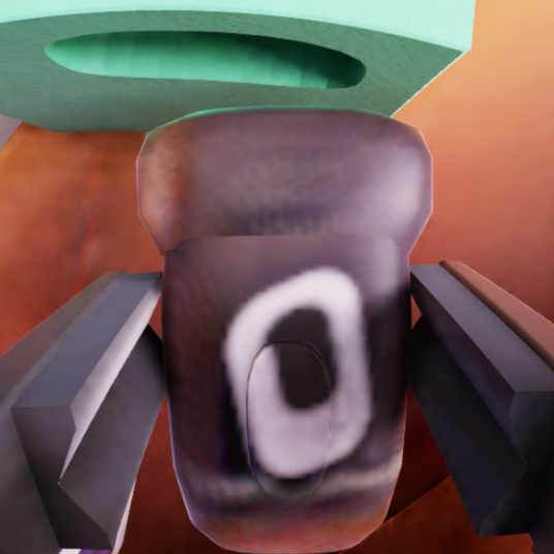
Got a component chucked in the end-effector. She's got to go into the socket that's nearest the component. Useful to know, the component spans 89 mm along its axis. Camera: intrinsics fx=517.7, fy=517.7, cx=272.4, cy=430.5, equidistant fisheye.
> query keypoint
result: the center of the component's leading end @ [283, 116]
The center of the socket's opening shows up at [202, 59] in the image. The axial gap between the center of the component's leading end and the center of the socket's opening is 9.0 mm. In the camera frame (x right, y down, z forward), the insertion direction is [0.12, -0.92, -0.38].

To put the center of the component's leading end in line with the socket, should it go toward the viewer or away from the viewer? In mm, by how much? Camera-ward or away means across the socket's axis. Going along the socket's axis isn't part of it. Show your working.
Leading end at [283, 116], socket at [202, 59]
Gap along the axis ≈ 9.0 mm
Pushed straight in, it lands at [289, 73]
Its miss has a component of 4.9 px away from the viewer
Scale that way ≈ 1.5 px/mm
Offset = 4.9 / 1.5 = 3.3 mm
So: Toward, 3.3 mm
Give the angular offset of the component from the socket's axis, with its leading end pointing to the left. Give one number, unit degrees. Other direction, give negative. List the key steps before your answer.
Leading end at [283, 116]
50 mm back along its center line: [287, 370]
If it were straight, that would be at [252, 367]
The difference has a component of 33.6 px to the right
At about 4.97 px/mm, that's 33.6 / 4.97 = 6.8 mm
Its rear end leans asin(6.8 / 50) = 8° that way, so its leading end points to the left
So: 8
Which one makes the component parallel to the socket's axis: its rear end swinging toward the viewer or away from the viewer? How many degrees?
Away, 2°
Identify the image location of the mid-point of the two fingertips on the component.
[284, 312]
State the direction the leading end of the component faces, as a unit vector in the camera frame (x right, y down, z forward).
[-0.02, -0.93, -0.37]
